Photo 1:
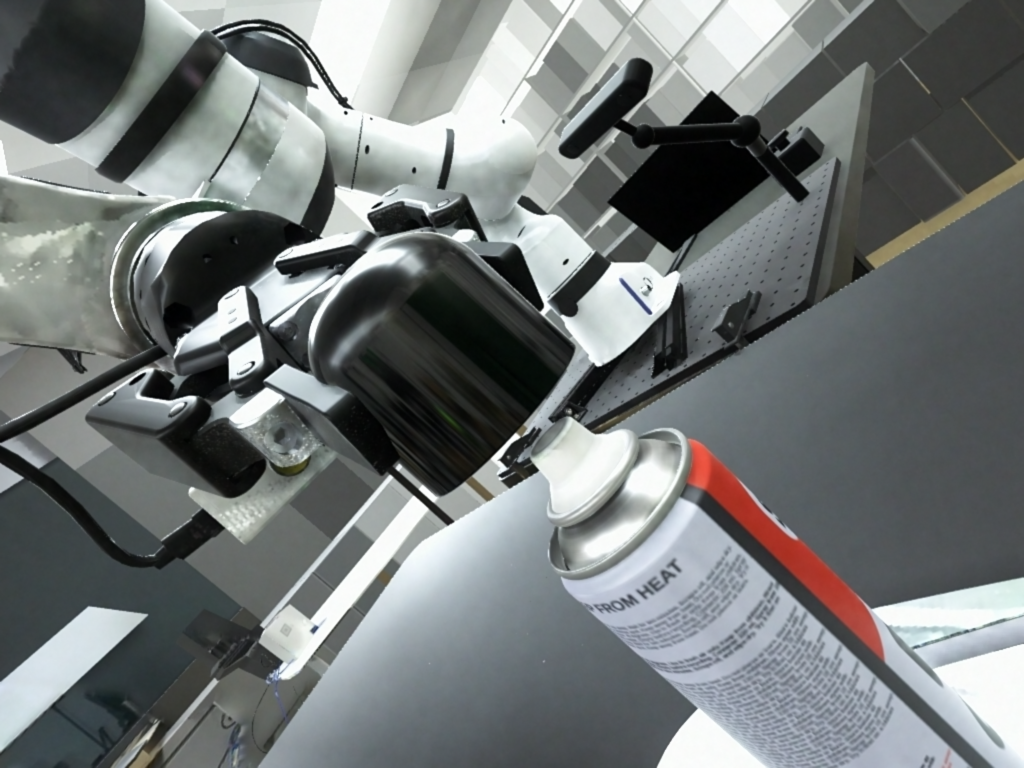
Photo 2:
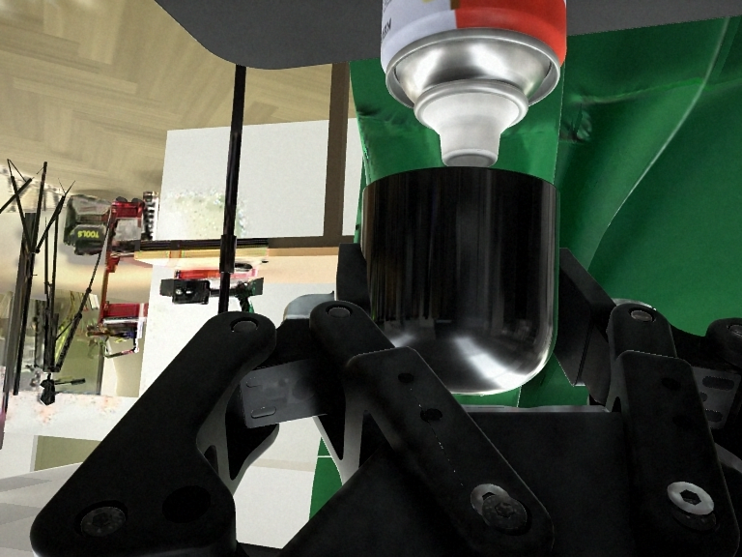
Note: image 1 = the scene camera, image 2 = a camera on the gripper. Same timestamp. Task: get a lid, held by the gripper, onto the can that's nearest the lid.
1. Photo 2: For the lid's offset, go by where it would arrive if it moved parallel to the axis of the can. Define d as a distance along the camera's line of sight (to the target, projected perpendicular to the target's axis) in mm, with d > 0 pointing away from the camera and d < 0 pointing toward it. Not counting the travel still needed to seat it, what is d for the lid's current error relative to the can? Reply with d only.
-3.8
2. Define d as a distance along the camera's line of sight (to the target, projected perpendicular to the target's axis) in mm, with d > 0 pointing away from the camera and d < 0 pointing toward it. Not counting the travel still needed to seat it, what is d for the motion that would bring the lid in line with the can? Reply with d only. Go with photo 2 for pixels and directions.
3.8
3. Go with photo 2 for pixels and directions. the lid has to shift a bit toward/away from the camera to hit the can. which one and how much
away, 3.8 mm
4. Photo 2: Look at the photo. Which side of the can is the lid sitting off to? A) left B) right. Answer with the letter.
A
